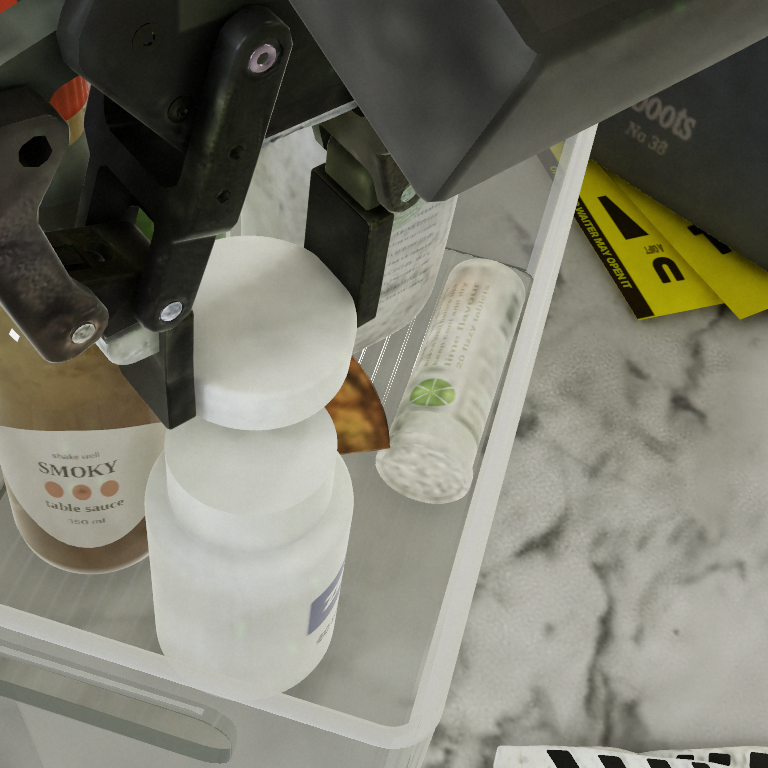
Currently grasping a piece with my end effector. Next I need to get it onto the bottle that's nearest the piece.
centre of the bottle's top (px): (251, 441)
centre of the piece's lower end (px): (251, 346)
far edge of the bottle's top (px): (252, 372)
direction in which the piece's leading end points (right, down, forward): [-0.15, 0.56, 0.82]
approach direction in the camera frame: [-0.10, 0.61, 0.79]
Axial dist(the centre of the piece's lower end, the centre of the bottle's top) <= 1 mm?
no
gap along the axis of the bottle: 14 mm
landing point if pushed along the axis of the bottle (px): (250, 383)
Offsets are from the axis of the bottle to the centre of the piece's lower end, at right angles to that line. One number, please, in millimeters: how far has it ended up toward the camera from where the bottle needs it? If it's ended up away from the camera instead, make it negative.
-17 mm
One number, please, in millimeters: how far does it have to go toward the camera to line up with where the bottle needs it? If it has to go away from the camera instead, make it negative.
+17 mm
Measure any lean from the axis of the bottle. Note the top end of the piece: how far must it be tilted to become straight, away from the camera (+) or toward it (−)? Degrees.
3°
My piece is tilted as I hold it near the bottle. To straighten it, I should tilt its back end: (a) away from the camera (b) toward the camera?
a
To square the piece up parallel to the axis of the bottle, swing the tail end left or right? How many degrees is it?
left, 3 degrees
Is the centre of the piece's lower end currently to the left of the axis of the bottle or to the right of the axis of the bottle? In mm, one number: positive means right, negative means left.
0
